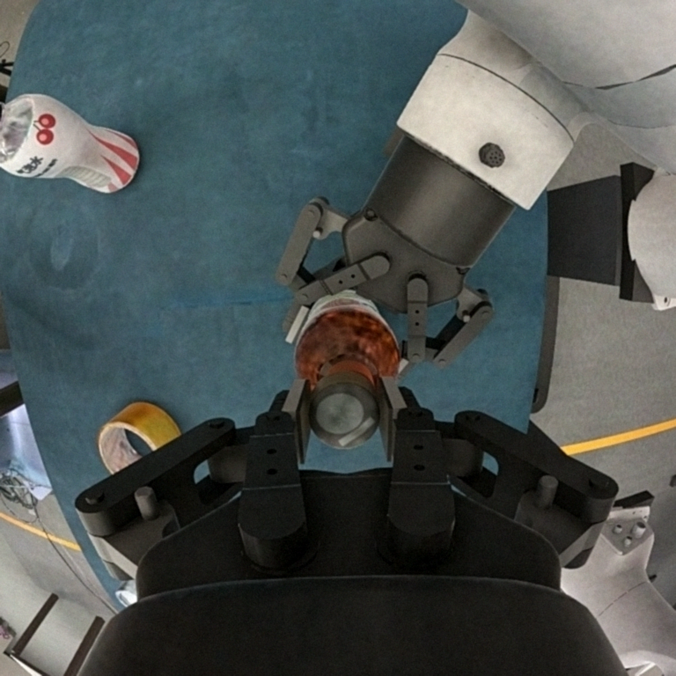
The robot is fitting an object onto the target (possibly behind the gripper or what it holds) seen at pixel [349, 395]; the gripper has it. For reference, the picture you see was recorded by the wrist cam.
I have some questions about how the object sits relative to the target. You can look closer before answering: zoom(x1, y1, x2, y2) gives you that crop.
zoom(270, 340, 390, 460)
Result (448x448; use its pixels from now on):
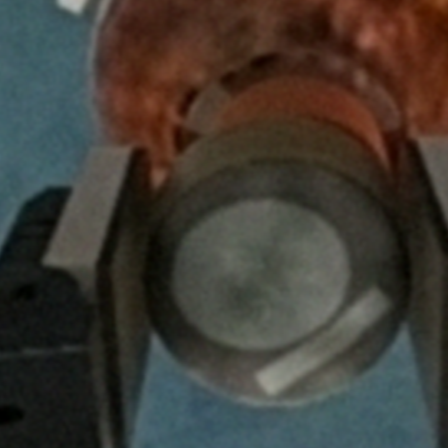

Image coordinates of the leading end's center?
[276, 236]

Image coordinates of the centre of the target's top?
[297, 206]

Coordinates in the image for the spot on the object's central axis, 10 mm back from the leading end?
[277, 264]

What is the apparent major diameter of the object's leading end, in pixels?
255 px

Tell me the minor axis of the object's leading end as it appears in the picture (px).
237 px

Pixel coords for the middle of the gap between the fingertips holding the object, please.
[277, 238]

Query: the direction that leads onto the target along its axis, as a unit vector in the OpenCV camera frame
[0.00, -0.23, 0.97]

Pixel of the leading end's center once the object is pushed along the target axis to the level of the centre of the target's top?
[274, 204]

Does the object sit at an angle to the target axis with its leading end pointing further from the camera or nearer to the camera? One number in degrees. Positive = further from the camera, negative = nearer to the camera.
5

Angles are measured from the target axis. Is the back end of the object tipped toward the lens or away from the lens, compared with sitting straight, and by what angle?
Toward the lens, 5°

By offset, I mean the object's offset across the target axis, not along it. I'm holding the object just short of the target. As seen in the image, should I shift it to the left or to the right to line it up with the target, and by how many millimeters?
To the right, 3 mm

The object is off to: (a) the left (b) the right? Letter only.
a

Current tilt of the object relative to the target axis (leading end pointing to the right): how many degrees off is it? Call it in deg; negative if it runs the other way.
0
